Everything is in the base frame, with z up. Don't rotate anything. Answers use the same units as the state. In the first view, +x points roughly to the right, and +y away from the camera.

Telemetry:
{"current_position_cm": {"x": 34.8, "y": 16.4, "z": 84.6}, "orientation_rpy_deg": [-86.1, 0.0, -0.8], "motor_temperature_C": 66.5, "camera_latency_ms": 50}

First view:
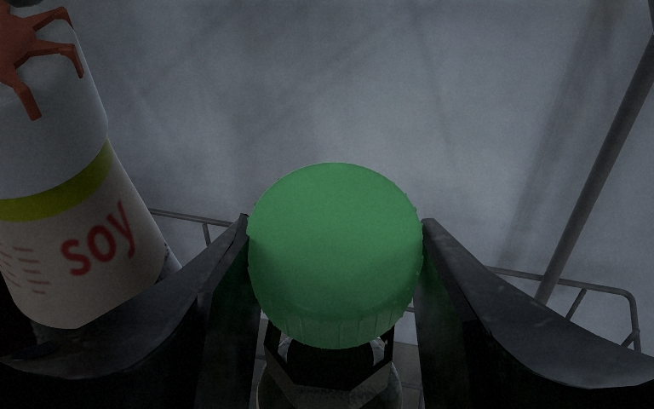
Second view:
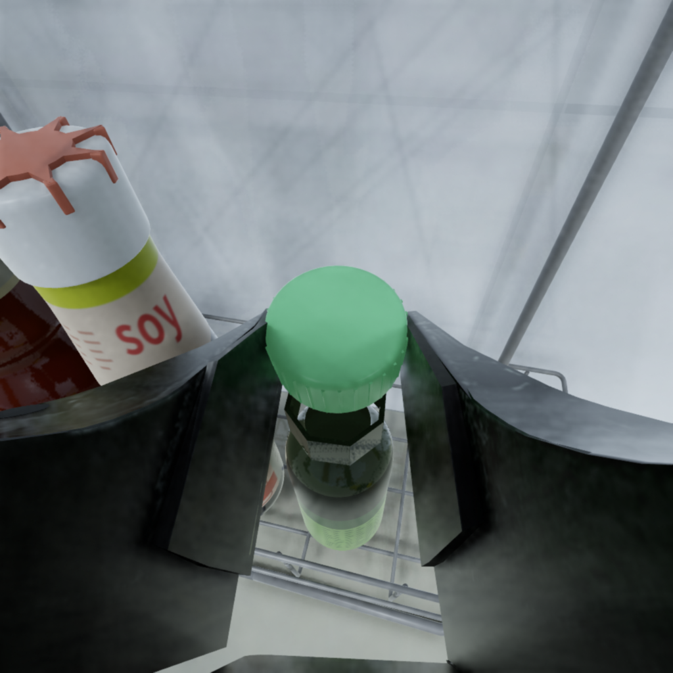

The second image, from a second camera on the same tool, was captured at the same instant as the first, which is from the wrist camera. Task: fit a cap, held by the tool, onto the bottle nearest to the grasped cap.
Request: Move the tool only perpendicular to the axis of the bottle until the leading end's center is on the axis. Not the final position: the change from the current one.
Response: {"x": -0.1, "y": -0.8, "z": 0.0}
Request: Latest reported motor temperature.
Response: 66.5 C
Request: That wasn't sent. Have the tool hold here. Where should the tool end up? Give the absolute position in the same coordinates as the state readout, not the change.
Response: {"x": 34.8, "y": 16.4, "z": 84.6}
